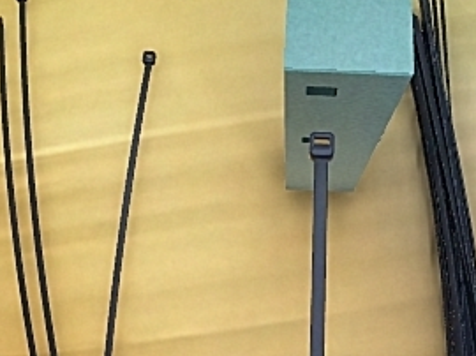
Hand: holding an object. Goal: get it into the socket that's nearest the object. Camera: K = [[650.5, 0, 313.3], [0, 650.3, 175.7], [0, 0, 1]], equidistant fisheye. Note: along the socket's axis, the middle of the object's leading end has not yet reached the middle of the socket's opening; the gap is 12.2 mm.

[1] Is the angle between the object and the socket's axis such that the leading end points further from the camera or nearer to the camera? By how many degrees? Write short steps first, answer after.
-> If it were straight, the object would be seen about 74° from end-on
It's seen about 68° from end-on
Its rear end leans 74 - 68 = 6° nearer to the camera, so its leading end points further from the camera
Answer: Further, 6°
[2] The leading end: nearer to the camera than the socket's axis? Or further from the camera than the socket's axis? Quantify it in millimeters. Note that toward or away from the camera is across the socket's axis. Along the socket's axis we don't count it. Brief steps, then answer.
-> Leading end at x=321, y=134, socket at x=321, y=91
Gap along the axis ≈ 12.2 mm
Pushed straight in, it lands at x=323, y=80
Its miss has a component of 11.0 px nearer to the camera
Scale that way ≈ 1.59 px/mm
Offset = 11.0 / 1.59 = 6.9 mm
Answer: Nearer, 6.9 mm
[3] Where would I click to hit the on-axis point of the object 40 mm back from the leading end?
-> x=317, y=327
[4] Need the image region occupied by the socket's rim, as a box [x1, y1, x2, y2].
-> [305, 86, 338, 96]
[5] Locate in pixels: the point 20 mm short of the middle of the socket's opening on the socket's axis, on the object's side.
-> x=319, y=178
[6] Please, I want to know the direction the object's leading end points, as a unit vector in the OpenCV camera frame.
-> [0.02, -0.95, 0.32]
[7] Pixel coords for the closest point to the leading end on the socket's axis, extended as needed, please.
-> x=320, y=143
